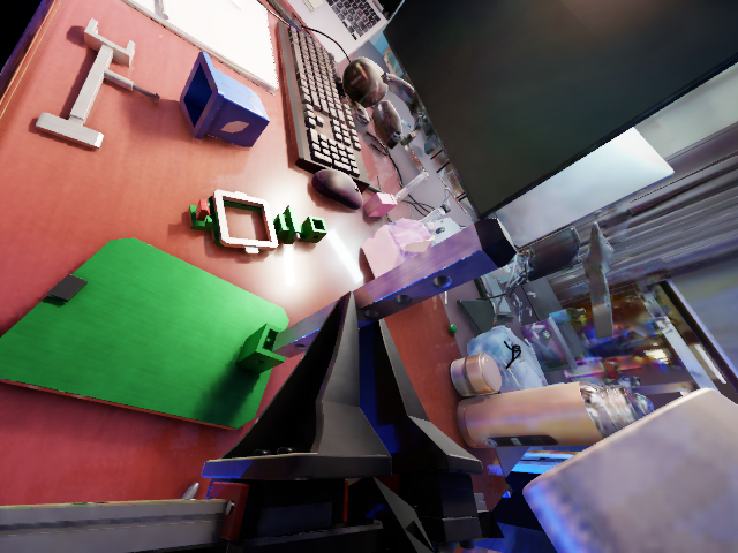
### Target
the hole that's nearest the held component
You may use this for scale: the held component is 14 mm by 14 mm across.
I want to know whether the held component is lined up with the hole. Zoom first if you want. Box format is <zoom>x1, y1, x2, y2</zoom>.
<zoom>220, 300, 340, 420</zoom>
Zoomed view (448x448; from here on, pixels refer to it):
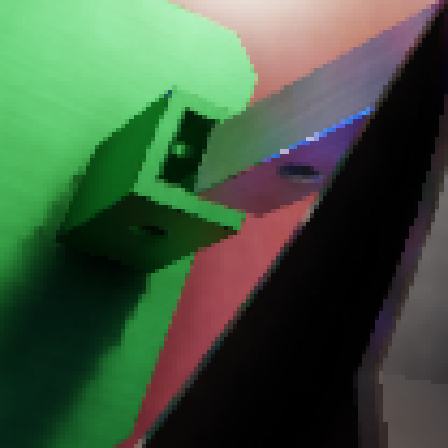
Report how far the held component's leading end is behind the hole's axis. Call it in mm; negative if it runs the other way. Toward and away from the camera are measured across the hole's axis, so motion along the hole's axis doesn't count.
-7
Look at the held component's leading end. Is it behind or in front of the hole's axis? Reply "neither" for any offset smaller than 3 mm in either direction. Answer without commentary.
In front
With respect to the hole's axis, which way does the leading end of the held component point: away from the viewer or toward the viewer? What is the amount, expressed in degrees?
Toward, 4°
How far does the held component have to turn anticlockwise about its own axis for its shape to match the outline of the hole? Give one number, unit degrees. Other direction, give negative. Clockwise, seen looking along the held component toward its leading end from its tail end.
-4
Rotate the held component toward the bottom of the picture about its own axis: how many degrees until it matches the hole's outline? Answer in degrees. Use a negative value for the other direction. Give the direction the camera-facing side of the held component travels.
-4
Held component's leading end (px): (229, 175)
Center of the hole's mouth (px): (206, 158)
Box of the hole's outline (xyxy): [157, 110, 251, 206]
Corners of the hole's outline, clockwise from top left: (185, 110), (251, 138), (228, 206), (157, 180)
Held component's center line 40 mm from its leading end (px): (353, 114)
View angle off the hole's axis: 27°
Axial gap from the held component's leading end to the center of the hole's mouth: 18 mm
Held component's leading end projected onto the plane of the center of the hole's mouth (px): (189, 197)
